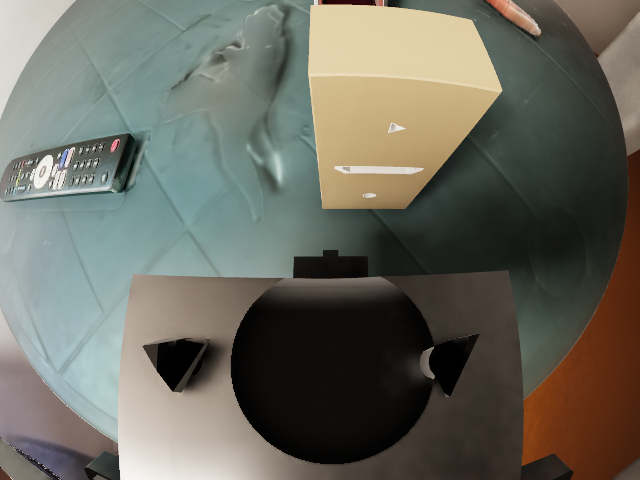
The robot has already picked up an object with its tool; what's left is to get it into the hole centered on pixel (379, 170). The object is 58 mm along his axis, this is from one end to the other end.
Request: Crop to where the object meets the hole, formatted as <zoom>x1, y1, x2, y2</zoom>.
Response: <zoom>190, 100, 440, 350</zoom>
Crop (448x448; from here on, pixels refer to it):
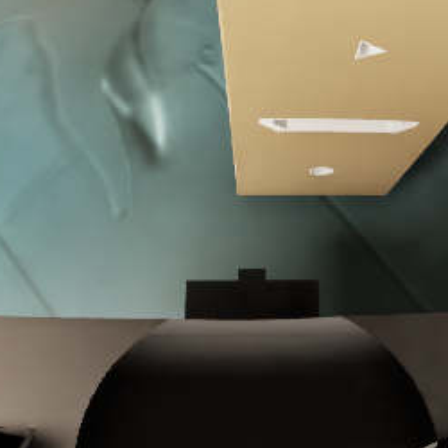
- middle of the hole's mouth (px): [339, 125]
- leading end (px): [252, 270]
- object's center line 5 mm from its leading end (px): [252, 291]
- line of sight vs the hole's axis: 66.3°
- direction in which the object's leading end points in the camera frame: [0.01, -0.94, 0.34]
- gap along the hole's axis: 33 mm
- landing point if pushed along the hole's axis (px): [251, 132]
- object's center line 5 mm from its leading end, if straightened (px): [252, 292]

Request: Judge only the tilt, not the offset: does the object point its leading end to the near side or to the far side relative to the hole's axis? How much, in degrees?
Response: far side, 9.8°

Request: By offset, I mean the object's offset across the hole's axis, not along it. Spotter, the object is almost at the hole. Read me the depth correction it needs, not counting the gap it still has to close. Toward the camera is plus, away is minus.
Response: +2 mm

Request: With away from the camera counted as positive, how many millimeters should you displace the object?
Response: -2 mm

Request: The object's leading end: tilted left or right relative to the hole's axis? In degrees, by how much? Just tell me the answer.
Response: left, 0.8°
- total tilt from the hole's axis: 9.8°
